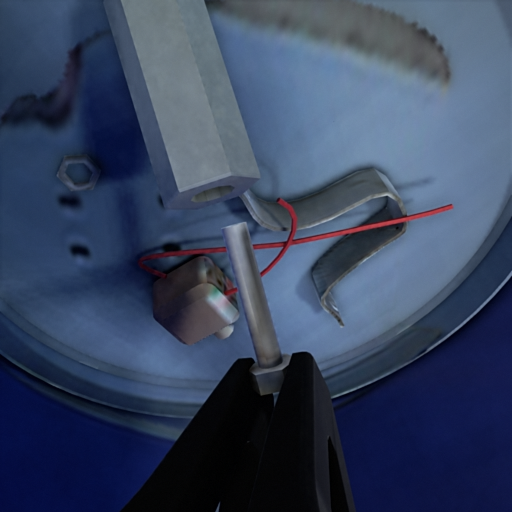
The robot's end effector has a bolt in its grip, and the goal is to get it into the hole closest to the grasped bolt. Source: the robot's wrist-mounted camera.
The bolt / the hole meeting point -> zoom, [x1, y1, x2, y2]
[130, 120, 430, 420]
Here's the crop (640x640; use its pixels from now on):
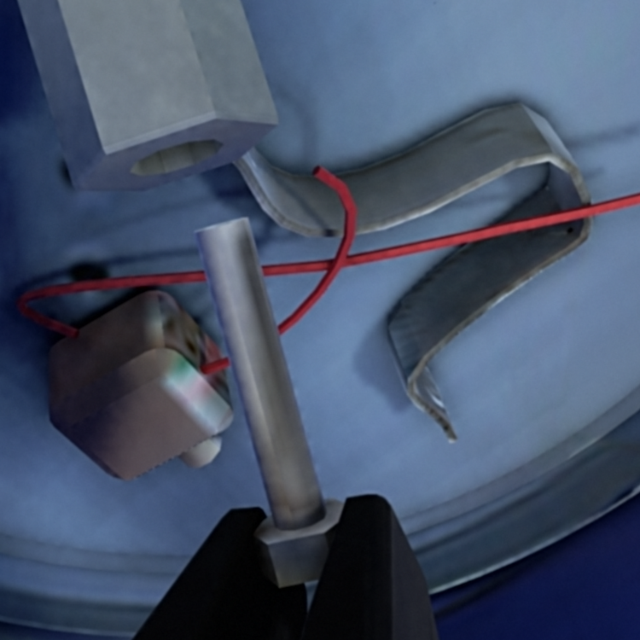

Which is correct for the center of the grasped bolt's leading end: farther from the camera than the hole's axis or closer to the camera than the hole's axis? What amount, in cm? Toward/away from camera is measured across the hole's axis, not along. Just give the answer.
0.01 cm farther

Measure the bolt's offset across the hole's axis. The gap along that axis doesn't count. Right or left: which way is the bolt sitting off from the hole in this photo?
right

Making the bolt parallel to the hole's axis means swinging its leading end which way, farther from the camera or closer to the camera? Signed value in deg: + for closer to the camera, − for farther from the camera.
-14

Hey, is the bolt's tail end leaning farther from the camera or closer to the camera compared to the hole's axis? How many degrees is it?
14° farther

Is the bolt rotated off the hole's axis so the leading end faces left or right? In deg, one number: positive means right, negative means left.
2

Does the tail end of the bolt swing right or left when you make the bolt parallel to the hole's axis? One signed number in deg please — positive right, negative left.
2
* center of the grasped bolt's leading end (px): [220, 224]
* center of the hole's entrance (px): [177, 157]
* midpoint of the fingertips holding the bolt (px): [327, 538]
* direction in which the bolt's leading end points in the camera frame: [-0.26, -0.96, -0.12]
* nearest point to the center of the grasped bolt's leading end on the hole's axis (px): [199, 230]
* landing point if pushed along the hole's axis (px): [197, 151]
